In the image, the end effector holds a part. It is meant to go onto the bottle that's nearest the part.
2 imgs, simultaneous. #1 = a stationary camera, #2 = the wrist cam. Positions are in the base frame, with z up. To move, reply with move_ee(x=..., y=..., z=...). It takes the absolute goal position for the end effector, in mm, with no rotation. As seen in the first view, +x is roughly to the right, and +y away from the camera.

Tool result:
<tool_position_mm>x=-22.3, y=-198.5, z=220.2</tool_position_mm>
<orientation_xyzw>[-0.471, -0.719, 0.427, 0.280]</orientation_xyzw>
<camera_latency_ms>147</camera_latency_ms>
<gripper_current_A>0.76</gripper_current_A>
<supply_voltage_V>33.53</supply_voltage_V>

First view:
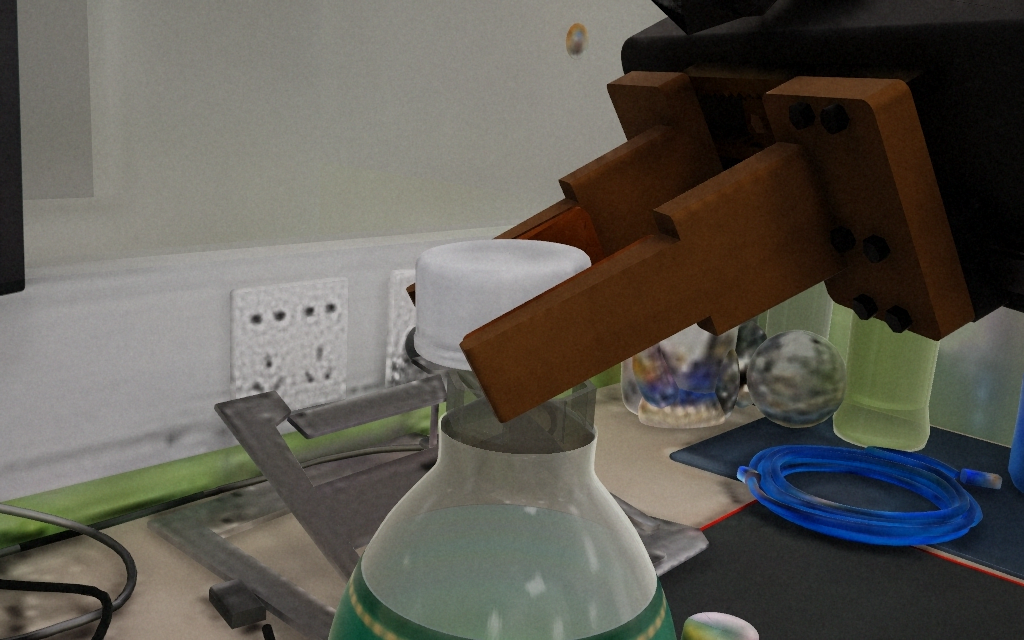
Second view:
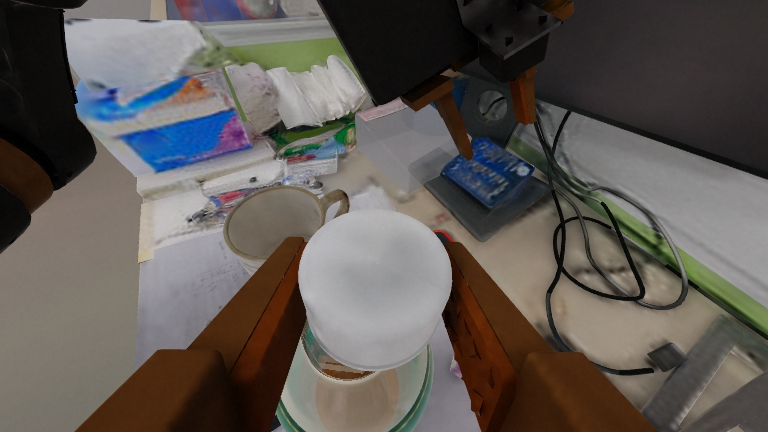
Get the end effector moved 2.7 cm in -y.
move_ee(x=-22.3, y=-225.5, z=220.2)
